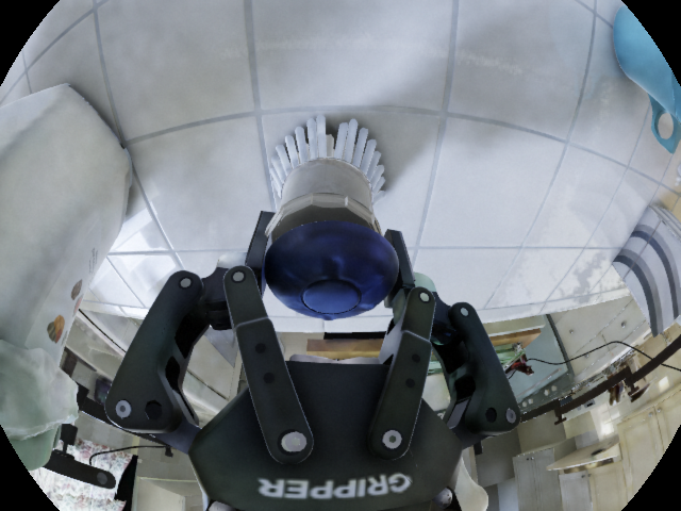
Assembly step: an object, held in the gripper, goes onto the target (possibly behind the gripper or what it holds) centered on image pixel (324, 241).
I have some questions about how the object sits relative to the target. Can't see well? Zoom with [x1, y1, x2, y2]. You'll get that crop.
[180, 90, 430, 340]
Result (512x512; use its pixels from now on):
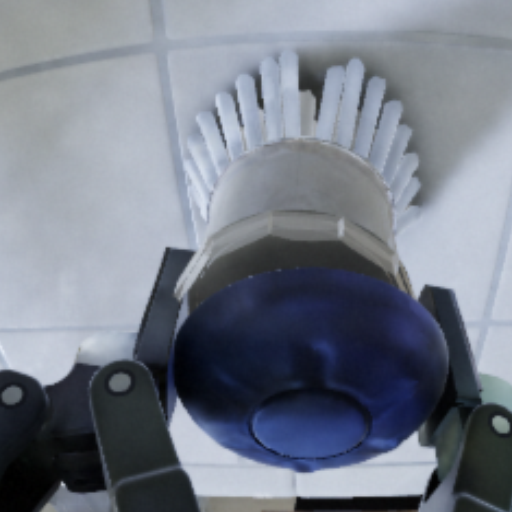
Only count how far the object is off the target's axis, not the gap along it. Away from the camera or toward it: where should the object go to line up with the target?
Toward it
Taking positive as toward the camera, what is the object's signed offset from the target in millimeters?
-7.4 mm
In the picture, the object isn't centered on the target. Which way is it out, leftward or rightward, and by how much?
Rightward, 3.5 mm
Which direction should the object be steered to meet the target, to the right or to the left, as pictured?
It should be steered to the left.
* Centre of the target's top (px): (296, 310)
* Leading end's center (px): (310, 374)
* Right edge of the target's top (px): (412, 315)
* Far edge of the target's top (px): (294, 387)
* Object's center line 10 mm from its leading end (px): (310, 411)
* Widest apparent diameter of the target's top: 234 px
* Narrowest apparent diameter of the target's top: 174 px
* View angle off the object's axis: 49°
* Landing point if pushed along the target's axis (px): (310, 335)
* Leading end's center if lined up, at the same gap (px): (294, 349)
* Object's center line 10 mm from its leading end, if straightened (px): (309, 411)
